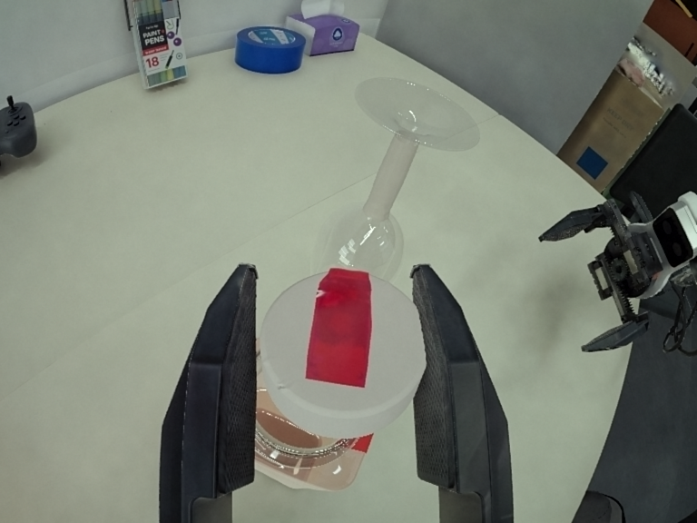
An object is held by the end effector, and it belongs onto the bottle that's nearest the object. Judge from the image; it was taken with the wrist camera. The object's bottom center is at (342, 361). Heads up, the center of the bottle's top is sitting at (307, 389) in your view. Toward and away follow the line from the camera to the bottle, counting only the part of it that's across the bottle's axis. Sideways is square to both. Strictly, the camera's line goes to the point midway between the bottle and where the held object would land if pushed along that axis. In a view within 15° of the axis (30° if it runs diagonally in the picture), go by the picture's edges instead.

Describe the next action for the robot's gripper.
Swing the object's top 11.0° right, pivoting on its bottom. Shift the object 4.1 mm left and 8.1 mm towards the camera. Then guide it straight on.
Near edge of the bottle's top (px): (273, 444)
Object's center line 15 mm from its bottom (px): (345, 332)
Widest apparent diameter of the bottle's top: 131 px
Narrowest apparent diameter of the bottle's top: 121 px
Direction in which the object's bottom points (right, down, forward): [-0.06, 0.66, 0.75]
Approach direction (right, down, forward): [-0.24, 0.58, 0.78]
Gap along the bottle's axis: 9.8 mm
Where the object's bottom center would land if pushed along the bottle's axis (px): (334, 373)
